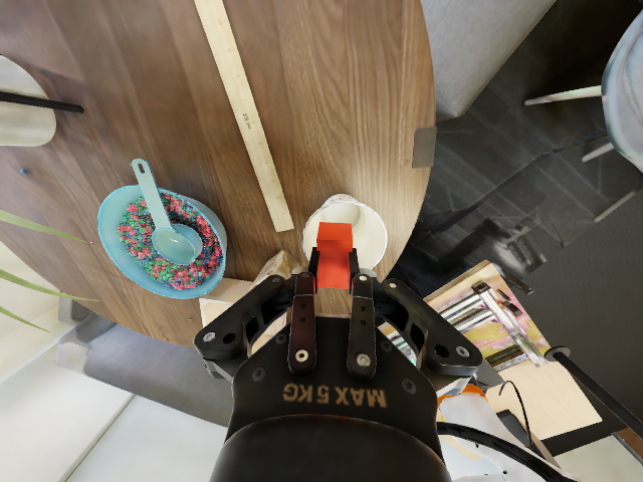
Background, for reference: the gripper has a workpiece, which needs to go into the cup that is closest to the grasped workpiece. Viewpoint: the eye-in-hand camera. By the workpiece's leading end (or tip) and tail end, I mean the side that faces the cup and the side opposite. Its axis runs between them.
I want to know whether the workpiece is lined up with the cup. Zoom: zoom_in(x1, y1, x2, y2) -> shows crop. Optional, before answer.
zoom_in(260, 140, 440, 320)
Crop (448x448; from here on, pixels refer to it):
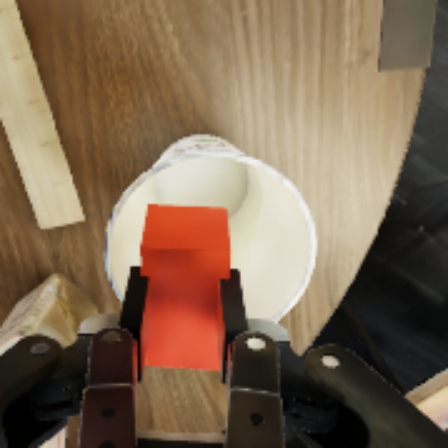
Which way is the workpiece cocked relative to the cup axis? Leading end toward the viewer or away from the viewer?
toward
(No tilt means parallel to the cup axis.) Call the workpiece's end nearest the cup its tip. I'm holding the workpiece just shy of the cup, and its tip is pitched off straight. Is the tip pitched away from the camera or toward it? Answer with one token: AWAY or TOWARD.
TOWARD
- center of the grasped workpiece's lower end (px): (186, 266)
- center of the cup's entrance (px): (208, 256)
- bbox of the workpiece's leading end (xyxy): [147, 203, 227, 320]
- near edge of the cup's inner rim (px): (204, 157)
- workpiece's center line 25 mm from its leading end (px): (184, 307)
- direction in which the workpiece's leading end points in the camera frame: [0.07, -0.57, 0.82]
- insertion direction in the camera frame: [0.06, -0.40, 0.91]
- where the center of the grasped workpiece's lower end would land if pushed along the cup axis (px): (186, 257)
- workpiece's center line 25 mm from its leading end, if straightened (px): (186, 296)
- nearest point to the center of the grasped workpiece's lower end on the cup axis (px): (209, 265)
